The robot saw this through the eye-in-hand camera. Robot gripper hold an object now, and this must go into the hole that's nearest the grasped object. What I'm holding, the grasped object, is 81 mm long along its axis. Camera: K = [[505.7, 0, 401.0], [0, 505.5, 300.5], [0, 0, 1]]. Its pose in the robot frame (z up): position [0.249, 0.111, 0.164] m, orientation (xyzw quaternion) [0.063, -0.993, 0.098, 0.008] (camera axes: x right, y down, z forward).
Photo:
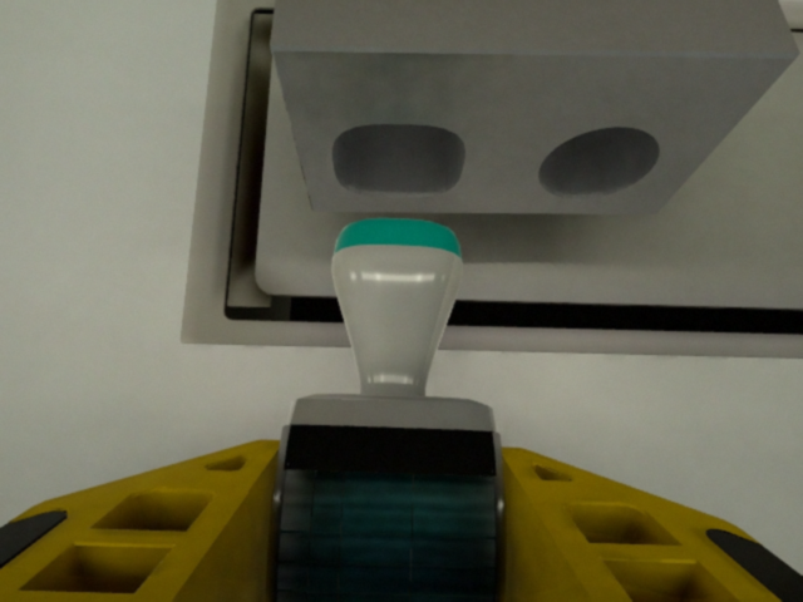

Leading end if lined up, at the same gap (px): (398, 231)
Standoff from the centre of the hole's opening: 18 mm
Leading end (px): (398, 236)
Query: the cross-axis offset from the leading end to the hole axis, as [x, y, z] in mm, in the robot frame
[0.0, -0.4, 1.9]
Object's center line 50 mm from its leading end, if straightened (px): (399, 474)
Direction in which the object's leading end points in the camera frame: [0.03, -0.92, 0.40]
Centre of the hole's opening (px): (398, 164)
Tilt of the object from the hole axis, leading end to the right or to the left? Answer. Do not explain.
Right
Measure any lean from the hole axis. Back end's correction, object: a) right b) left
a
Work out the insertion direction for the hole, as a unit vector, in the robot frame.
[0.12, -0.97, -0.20]
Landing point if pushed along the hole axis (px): (398, 169)
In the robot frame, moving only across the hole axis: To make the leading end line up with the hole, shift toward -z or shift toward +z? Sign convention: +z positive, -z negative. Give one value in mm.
+2
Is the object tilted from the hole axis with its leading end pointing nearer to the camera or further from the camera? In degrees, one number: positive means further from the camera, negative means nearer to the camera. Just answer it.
+1
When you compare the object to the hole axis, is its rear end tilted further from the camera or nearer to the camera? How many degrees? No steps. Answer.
Nearer, 1°
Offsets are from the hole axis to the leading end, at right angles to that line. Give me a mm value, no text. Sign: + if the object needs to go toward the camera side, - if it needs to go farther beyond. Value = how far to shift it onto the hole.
2
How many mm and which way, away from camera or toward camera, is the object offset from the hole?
2 mm away from the camera.
